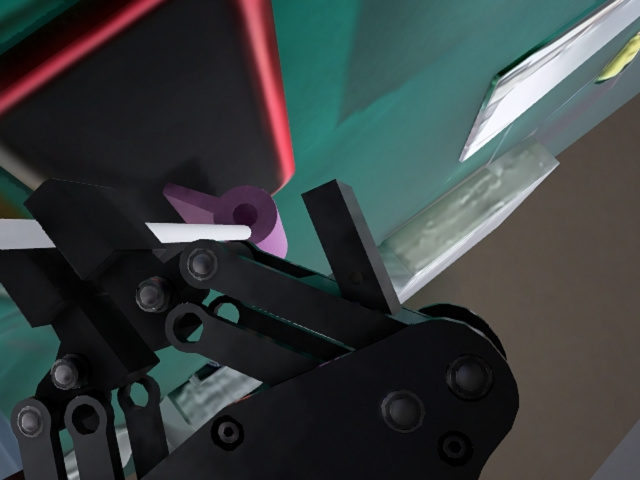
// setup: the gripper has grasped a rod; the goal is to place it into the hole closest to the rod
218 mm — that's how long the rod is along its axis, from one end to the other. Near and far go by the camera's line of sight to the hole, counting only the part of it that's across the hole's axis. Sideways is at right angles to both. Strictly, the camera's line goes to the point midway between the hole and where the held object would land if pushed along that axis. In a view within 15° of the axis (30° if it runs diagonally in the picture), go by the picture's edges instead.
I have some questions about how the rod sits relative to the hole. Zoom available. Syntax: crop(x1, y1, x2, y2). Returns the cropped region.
crop(180, 190, 280, 290)
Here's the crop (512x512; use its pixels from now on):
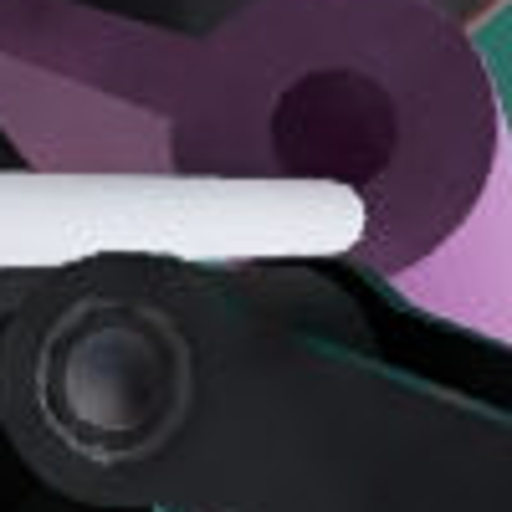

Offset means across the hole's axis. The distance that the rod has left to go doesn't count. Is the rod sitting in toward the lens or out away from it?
in

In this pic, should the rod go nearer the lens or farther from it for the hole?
Farther

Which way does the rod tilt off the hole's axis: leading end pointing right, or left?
Right

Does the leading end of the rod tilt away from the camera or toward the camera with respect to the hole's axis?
Away

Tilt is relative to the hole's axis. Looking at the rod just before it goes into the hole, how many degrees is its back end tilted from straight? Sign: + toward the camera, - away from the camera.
+9.8°

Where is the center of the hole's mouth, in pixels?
[334, 130]

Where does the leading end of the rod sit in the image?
[333, 217]

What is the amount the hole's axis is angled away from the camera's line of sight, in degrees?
19.5°

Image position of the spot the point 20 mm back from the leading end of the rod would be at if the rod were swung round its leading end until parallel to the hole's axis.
[284, 124]

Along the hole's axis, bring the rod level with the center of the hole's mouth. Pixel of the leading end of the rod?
[337, 224]
